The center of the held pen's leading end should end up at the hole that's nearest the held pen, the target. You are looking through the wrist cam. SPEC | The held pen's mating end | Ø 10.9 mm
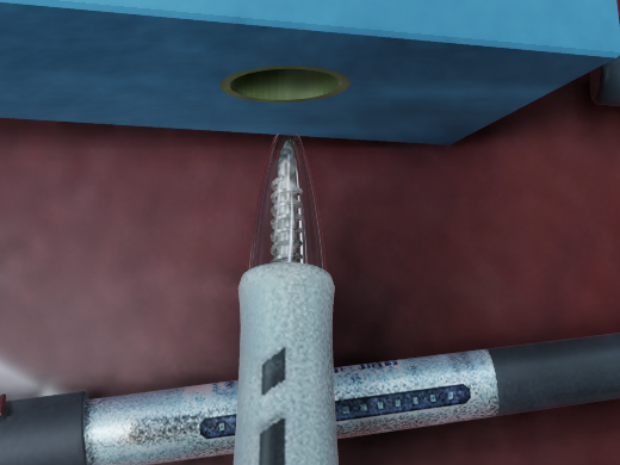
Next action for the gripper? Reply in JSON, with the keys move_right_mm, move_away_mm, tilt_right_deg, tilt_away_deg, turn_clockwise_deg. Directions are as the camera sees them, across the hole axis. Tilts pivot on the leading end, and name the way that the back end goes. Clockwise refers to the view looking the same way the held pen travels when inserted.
{"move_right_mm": -0.1, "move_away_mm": 5.3, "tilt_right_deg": 1, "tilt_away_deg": 10, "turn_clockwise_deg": 0}
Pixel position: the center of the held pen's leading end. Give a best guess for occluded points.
(286, 134)
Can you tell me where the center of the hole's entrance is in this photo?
(285, 85)
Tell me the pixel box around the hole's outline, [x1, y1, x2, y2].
[229, 68, 340, 99]
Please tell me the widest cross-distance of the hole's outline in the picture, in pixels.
110
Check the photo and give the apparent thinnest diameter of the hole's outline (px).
31
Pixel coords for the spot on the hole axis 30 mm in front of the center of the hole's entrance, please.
(290, 330)
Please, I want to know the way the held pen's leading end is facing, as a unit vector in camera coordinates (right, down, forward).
[-0.01, -0.88, 0.48]
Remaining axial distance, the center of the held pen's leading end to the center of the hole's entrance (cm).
0.77 cm
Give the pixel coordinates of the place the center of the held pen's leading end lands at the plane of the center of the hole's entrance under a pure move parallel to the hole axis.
(285, 72)
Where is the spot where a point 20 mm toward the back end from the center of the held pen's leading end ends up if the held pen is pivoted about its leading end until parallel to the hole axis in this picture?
(290, 305)
